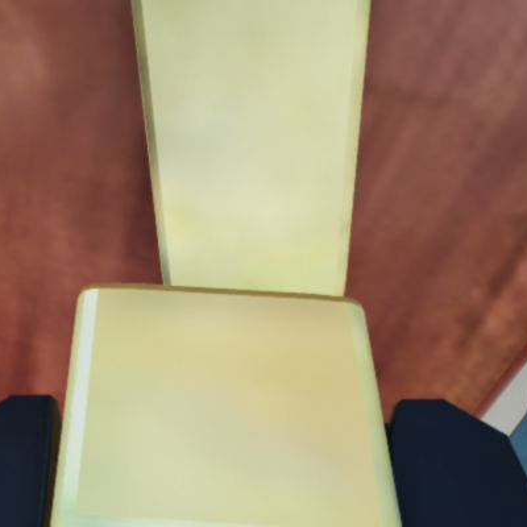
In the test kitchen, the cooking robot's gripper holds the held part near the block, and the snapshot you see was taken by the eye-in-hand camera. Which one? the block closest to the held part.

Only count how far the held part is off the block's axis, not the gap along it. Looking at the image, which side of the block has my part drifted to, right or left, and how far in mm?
Left, 1.6 mm

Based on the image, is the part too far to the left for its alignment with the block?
Yes

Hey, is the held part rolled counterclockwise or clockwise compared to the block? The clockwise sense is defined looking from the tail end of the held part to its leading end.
clockwise

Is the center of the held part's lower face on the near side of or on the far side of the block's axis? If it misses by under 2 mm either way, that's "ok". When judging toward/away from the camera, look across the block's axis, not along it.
ok

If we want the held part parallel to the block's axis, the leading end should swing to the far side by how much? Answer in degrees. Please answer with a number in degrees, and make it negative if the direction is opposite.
-2

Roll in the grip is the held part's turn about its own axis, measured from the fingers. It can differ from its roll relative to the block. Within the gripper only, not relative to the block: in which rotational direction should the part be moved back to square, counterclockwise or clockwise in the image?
Counterclockwise
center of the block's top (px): (249,159)
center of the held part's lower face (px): (209,373)
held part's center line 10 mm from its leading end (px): (210,447)
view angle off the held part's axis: 51°
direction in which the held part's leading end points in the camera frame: [0.05, -0.70, 0.71]
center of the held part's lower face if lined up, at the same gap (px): (223,372)
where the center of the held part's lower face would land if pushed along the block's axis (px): (237,160)
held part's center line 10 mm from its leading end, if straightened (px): (199,449)
